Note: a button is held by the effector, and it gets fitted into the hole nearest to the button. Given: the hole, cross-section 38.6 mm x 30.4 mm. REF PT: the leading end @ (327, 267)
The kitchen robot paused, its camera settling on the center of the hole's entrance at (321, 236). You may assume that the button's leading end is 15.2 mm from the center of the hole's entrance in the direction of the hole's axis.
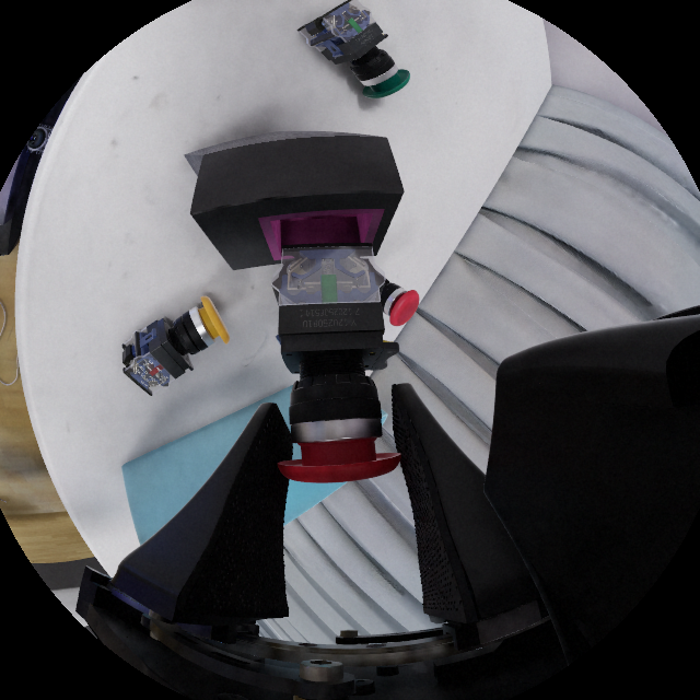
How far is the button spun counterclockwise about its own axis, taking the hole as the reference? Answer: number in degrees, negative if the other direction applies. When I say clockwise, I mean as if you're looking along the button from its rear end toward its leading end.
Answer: 0
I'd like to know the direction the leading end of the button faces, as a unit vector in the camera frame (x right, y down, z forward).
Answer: [-0.07, -0.94, 0.32]
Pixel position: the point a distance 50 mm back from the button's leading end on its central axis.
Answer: (333, 394)
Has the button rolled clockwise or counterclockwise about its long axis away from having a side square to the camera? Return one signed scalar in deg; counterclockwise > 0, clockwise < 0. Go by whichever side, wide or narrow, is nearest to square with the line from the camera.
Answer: -2
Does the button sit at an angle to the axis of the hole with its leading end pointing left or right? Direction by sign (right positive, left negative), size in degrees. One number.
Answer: 3
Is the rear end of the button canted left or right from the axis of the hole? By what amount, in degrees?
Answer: Left, 3°
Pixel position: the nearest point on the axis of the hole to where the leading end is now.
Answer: (324, 268)
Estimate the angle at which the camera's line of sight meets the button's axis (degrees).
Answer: 53°
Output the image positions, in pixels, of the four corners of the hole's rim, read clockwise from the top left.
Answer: (269, 221), (373, 213), (362, 249), (281, 256)
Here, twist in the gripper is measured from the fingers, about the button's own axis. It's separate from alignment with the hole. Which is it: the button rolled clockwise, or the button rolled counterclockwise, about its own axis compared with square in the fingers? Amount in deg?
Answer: Clockwise, 11°
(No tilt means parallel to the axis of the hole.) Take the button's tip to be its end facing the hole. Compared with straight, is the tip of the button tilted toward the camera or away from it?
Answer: The tip is tilted 13° away from the camera.
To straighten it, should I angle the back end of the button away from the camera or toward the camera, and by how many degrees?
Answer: Away from the camera, 13 degrees
